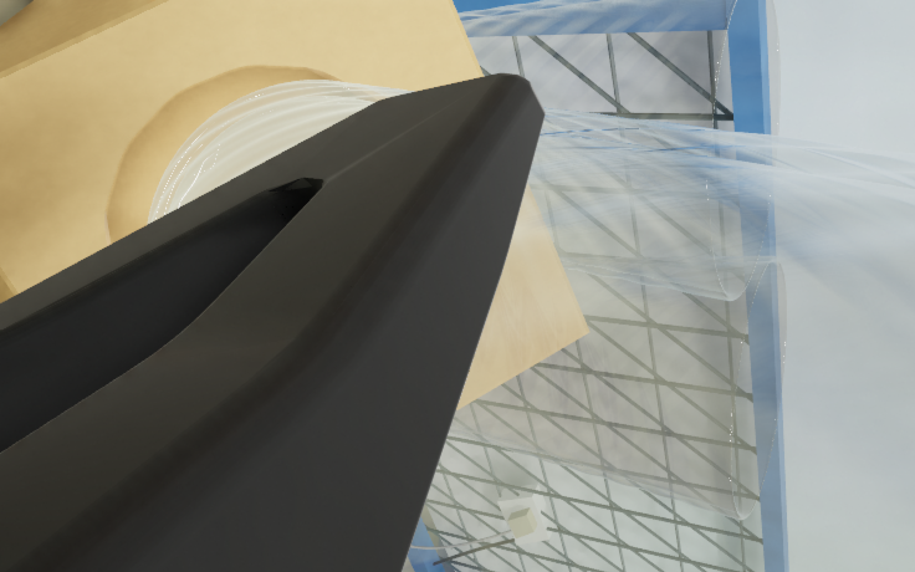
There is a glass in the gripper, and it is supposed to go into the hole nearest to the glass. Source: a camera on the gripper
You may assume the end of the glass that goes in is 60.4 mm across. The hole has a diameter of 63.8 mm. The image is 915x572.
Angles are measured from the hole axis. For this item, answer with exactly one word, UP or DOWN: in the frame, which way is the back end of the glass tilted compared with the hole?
DOWN
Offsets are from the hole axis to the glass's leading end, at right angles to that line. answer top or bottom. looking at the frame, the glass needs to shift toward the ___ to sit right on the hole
bottom
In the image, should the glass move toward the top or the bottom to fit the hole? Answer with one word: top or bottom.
bottom
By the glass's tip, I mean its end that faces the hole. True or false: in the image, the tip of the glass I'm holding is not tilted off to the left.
False
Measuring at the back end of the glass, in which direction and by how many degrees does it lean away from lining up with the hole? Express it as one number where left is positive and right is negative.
-4.0°
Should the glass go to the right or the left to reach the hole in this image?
The left
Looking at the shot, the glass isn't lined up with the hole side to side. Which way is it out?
Right
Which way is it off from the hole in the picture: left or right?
Right
